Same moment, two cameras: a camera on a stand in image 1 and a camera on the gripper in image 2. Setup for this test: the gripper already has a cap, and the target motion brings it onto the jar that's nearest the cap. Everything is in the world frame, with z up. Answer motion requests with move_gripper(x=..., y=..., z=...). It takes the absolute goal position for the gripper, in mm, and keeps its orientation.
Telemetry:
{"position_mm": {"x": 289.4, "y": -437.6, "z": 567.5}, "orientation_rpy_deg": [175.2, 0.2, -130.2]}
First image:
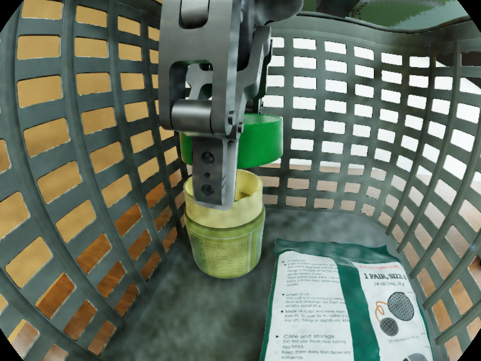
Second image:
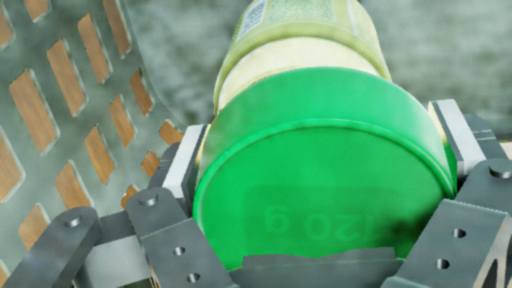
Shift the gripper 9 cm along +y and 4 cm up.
move_gripper(x=289.4, y=-347.6, z=607.5)
